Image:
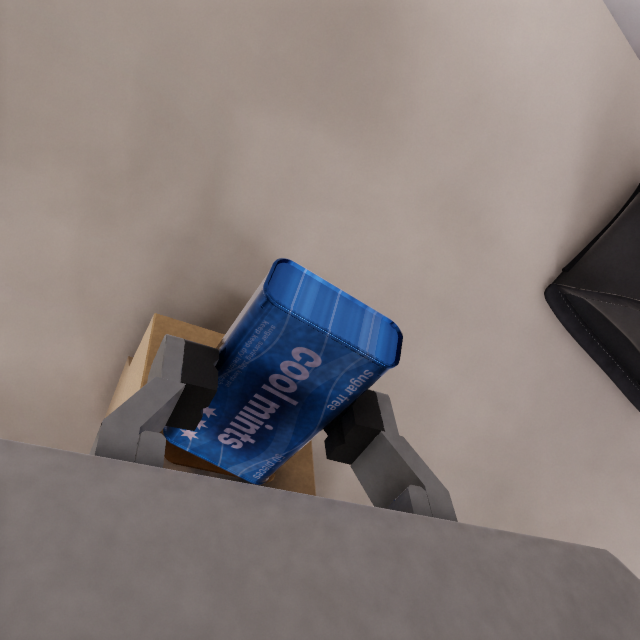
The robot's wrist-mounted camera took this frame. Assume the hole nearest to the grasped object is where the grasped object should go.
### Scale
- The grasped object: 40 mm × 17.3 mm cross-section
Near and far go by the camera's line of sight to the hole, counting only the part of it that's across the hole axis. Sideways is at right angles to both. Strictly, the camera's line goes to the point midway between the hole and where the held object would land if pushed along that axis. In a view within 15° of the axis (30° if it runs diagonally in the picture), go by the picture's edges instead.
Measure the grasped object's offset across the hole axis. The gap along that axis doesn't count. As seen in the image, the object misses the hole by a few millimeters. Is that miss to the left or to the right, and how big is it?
To the left, 1.7 mm
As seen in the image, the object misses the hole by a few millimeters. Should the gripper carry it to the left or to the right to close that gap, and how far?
To the right, 1.7 mm
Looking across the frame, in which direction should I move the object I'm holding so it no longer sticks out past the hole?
To the right.
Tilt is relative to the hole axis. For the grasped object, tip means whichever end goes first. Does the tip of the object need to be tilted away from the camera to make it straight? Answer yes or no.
no
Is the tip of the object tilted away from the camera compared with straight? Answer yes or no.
yes
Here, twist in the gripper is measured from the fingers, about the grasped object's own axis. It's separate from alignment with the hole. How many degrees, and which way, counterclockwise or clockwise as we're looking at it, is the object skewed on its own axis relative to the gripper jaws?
15 degrees clockwise
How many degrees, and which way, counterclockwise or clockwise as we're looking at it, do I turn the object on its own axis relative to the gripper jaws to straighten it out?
15 degrees counterclockwise
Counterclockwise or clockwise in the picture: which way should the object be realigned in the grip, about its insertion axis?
counterclockwise
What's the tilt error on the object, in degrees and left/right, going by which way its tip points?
3° left
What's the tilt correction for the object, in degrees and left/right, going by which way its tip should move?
3° right
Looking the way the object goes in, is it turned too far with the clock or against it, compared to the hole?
With it
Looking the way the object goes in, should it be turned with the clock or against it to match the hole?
Against it
